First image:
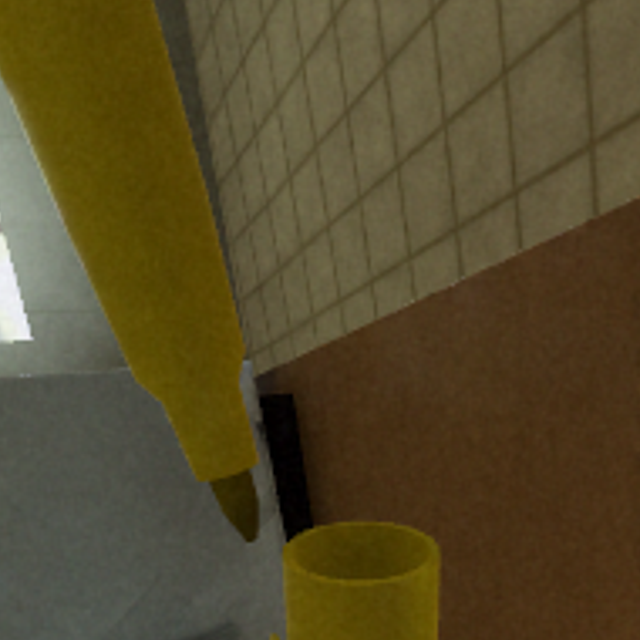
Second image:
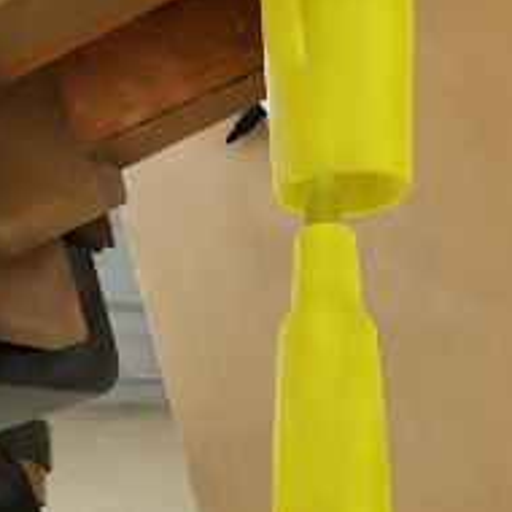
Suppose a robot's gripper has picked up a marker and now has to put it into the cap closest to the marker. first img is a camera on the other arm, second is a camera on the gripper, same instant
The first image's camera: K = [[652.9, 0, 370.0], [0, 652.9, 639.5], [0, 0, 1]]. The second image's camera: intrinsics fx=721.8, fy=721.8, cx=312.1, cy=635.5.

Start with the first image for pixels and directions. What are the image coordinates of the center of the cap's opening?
(360, 549)

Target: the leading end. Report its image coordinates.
(252, 539)

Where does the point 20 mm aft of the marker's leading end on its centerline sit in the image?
(159, 274)

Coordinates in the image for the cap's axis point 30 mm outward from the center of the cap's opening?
(352, 85)

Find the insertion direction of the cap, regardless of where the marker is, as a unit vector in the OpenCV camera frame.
[0.01, 0.85, 0.52]

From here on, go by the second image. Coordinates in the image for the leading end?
(322, 168)

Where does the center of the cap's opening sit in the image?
(341, 194)

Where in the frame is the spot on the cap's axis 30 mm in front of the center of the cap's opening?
(349, 509)

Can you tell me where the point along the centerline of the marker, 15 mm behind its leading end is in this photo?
(327, 346)

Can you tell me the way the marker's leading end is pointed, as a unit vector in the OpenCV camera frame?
[-0.03, -1.00, -0.01]

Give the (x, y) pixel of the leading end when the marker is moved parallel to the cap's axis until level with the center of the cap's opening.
(322, 158)

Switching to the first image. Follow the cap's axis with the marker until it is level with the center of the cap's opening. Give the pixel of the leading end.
(253, 547)

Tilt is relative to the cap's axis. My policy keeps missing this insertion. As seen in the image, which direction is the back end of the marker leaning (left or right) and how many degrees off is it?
Left, 13 degrees

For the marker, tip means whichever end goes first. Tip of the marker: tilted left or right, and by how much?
Right by 13°

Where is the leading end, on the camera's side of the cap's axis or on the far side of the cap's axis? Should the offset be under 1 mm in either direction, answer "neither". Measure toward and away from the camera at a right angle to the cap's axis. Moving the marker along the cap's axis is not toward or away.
Far side

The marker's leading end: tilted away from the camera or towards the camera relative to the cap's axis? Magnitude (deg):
Towards, 5°

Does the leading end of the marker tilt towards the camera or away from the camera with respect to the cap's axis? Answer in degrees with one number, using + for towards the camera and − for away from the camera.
5

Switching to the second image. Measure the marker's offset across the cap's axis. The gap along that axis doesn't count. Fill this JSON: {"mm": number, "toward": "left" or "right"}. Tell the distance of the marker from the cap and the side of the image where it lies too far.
{"mm": 1.6, "toward": "left"}

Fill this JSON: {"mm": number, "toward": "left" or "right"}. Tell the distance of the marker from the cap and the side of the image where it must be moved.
{"mm": 1.6, "toward": "right"}
